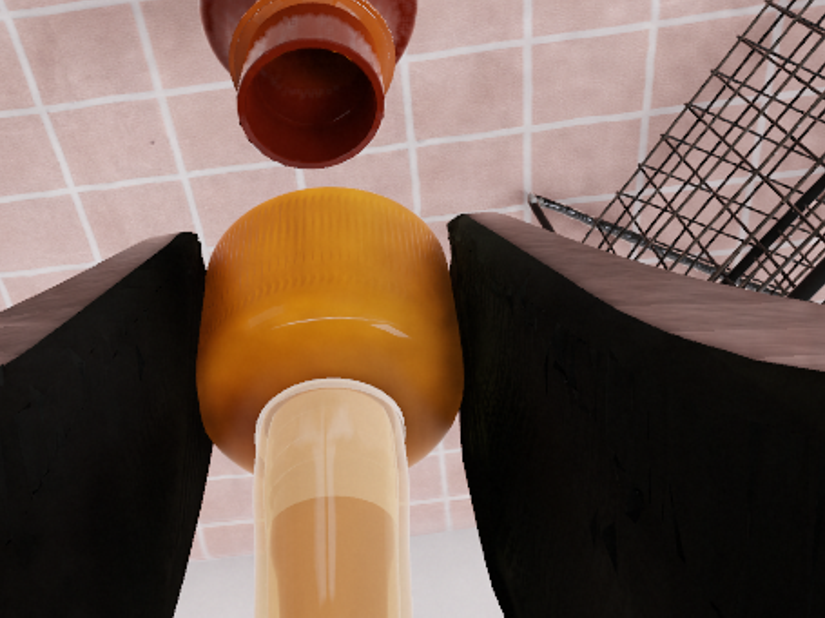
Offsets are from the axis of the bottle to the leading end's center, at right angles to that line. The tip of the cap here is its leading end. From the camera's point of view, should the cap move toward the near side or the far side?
Toward the near side.
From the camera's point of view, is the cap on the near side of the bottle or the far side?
The far side.
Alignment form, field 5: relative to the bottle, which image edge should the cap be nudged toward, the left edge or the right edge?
Left edge
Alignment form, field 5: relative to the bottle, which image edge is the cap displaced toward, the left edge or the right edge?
Right edge
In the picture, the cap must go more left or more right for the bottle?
More left
